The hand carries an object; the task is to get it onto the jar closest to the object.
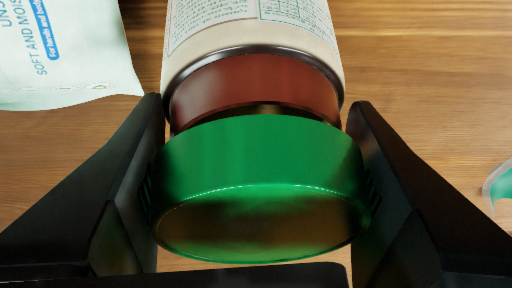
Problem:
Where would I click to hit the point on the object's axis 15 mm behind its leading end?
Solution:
[259, 216]
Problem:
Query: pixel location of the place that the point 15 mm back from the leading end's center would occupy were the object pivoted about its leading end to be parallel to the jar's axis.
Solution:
[260, 215]
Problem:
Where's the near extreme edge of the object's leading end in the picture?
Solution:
[253, 114]
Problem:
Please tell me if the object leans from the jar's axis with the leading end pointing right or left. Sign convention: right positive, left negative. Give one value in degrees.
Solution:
1
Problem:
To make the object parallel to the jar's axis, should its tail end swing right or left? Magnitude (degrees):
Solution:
1° right
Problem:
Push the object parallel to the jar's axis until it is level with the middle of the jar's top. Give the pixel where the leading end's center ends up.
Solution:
[256, 151]
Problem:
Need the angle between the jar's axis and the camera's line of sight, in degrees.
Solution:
59
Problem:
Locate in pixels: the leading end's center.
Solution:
[257, 172]
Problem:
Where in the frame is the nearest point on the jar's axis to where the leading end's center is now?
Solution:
[259, 176]
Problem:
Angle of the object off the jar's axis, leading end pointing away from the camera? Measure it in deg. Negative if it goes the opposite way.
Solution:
-2
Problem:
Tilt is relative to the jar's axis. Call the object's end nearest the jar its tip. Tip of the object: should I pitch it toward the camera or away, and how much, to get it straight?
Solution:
Away, 2°
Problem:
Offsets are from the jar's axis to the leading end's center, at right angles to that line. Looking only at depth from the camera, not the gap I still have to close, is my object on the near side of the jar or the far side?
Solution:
It's on the near side.
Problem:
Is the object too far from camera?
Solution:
No
